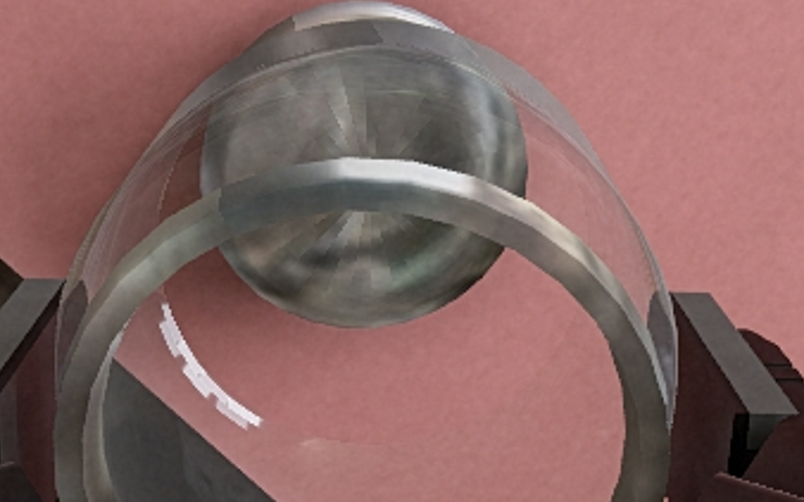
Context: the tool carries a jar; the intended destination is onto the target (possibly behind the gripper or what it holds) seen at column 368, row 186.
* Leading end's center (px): (373, 255)
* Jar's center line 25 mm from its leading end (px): (370, 321)
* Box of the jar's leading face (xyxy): [148, 31, 599, 453]
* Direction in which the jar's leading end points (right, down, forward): [-0.01, -0.32, 0.95]
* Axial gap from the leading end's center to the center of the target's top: 57 mm
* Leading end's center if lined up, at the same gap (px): (398, 297)
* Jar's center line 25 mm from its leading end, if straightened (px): (390, 322)
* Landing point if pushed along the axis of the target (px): (348, 152)
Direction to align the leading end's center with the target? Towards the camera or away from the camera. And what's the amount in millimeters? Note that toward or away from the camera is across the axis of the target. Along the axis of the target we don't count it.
8 mm away
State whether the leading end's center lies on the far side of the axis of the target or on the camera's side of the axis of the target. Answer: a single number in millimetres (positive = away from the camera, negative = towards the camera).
-8
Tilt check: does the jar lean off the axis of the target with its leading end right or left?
Right
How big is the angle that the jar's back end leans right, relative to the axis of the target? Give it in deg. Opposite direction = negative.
-6
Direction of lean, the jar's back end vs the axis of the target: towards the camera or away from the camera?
Towards
